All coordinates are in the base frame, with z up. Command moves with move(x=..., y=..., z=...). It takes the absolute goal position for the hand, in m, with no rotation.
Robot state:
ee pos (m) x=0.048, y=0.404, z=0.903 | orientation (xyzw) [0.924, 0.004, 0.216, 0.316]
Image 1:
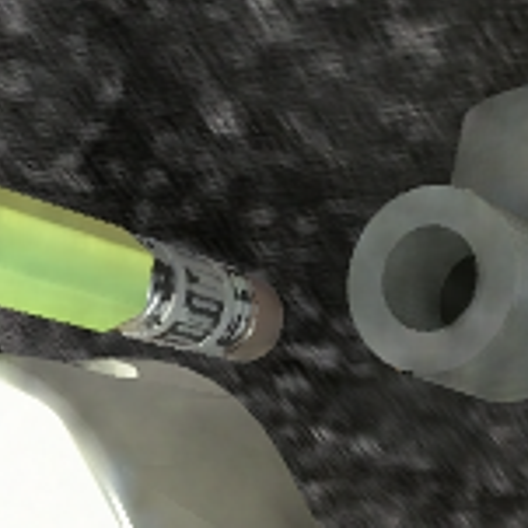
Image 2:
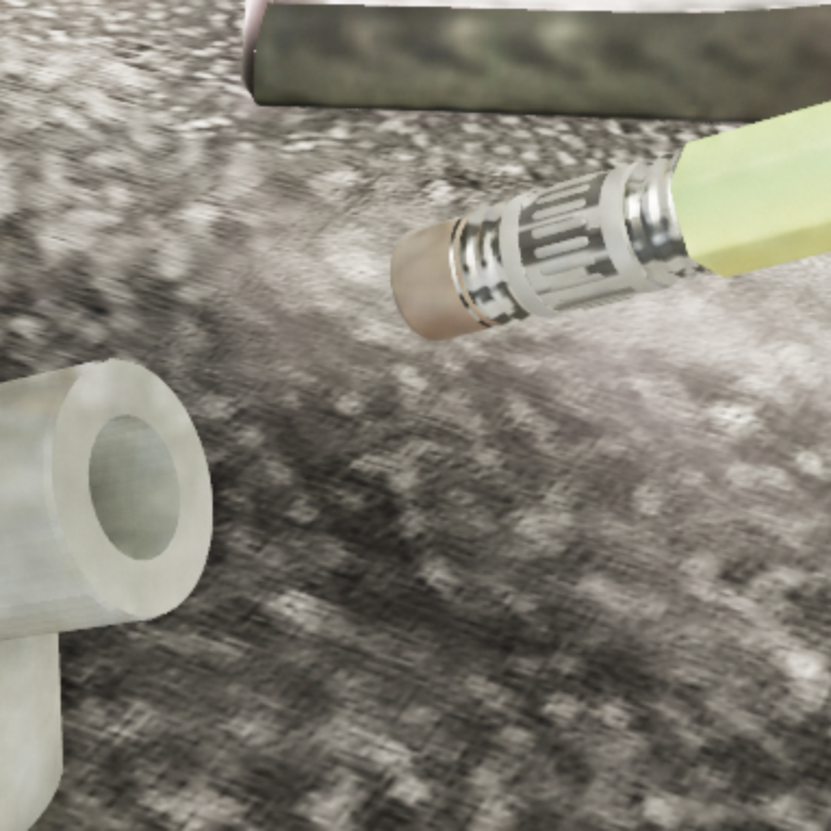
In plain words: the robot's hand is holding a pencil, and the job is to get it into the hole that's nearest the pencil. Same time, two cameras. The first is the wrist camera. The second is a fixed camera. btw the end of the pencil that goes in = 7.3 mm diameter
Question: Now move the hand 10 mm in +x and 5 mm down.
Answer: move(x=0.058, y=0.404, z=0.898)
